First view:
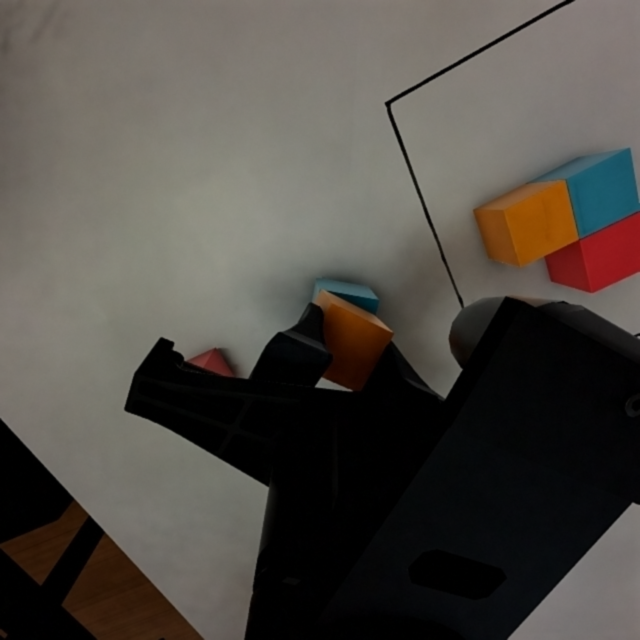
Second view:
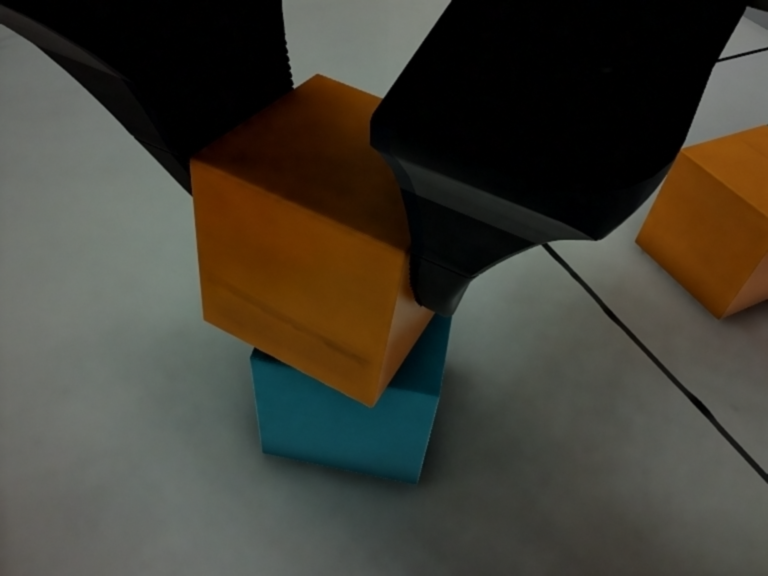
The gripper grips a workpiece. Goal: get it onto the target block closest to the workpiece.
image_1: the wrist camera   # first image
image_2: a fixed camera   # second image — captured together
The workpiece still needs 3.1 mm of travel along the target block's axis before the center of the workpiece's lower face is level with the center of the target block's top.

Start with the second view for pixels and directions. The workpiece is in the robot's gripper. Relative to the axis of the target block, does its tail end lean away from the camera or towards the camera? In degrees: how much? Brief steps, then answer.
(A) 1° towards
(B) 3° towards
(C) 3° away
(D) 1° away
If it were straight, the workpiece would be seen about 41° from end-on
It's seen about 44° from end-on
Its tail end leans 44 - 41 = 3° away from the camera, so its leading end points towards the camera
So: C
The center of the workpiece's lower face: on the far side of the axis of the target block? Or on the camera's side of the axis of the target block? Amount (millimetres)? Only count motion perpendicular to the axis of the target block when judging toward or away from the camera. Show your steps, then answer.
The second view: leading end at (334, 304), target block at (363, 306)
The first view: leading end at (334, 328), target block at (343, 323)
Let g be the gap along the axis, d the offset away from the second view's camera, and s the offset to the right in the second view
s ≈ -6.5 mm
In the second view it looks 0.1 mm out along the axis: 0.66 g + 0.75 d + 0.03 s = 0.1
In the first view it looks 0.9 mm out along the axis: 0.35 g - 0.87 d + 0.35 s = 0.9
Solving: g = 3.2 mm, d = -2.4 mm
So: 2.4 mm to the camera's side
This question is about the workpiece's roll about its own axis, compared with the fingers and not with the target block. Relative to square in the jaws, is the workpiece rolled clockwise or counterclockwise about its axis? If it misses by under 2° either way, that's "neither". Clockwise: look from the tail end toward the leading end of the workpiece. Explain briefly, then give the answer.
Across its leading end, its midline runs from (258, 267) to (415, 343)
Square in the fingers, that would run from (257, 268) to (416, 342)
So it's rolled about 1° clockwise
So: neither
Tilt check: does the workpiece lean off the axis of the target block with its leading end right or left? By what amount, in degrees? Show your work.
Leading end at (334, 304)
30 mm back along its center line: (348, 193)
If it were straight, that would be at (337, 197)
The difference has a component of 10.3 px right
At about 5.37 px/mm, that's 10.3 / 5.37 = 1.9 mm
Its tail end leans asin(1.9 / 30) = 4° that way, so its leading end points left
So: 4° left
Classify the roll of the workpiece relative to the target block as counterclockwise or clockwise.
clockwise
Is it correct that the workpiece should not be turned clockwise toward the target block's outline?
Yes
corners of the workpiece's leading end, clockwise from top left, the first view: (321, 288), (374, 315), (345, 366), (293, 342)
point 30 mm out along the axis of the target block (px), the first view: (350, 340)
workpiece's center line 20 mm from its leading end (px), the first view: (339, 338)
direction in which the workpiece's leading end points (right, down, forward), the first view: [-0.12, -0.27, 0.96]
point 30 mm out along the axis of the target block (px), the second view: (371, 203)
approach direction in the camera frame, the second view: [-0.08, 0.68, 0.73]
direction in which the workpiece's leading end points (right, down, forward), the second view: [-0.14, 0.71, 0.69]
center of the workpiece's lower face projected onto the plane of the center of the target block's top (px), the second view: (334, 313)
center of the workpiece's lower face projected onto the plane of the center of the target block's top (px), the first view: (333, 327)
